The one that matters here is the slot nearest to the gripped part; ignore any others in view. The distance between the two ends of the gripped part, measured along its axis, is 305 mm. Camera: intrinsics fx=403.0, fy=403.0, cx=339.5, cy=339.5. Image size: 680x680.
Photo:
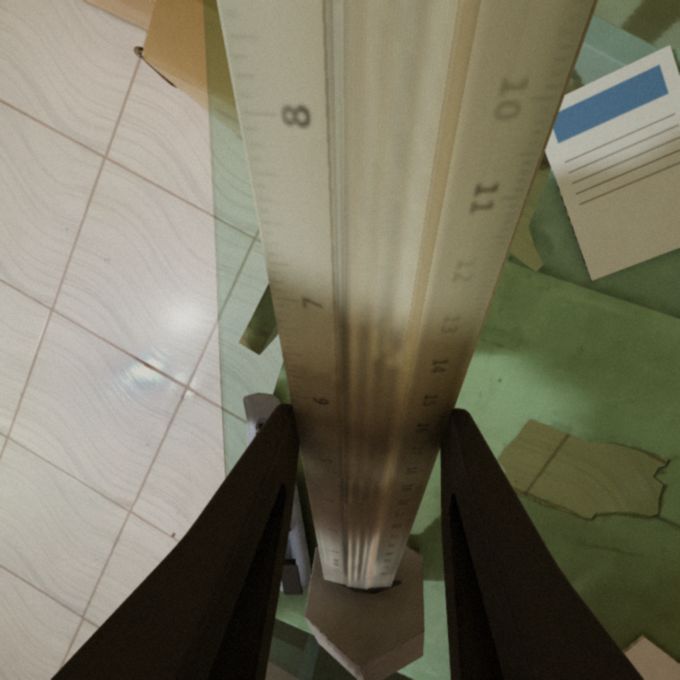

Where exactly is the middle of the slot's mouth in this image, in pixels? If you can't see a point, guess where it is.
[365, 585]
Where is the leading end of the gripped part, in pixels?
[357, 584]
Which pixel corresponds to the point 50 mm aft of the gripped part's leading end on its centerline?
[359, 554]
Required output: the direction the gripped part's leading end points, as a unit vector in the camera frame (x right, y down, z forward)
[0.02, 0.67, 0.74]
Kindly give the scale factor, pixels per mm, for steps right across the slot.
2.0
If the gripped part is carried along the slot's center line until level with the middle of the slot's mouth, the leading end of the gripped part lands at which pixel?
[360, 596]
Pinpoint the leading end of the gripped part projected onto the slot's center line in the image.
[362, 573]
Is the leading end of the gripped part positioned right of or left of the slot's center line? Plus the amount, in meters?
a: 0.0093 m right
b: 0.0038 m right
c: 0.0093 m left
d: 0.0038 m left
d
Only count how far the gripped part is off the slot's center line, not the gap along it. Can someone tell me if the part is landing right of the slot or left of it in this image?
It's landing left of it.
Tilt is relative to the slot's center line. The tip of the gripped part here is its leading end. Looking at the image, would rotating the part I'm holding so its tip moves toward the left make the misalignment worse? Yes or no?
Yes
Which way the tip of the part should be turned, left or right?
It should be turned to the right.
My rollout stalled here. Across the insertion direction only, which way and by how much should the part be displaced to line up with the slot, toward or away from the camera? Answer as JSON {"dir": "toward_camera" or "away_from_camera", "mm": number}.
{"dir": "away_from_camera", "mm": 4.0}
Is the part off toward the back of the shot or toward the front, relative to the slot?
Toward the front
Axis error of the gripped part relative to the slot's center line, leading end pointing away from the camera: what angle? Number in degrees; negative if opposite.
8.2
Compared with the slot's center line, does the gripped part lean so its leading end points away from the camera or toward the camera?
away
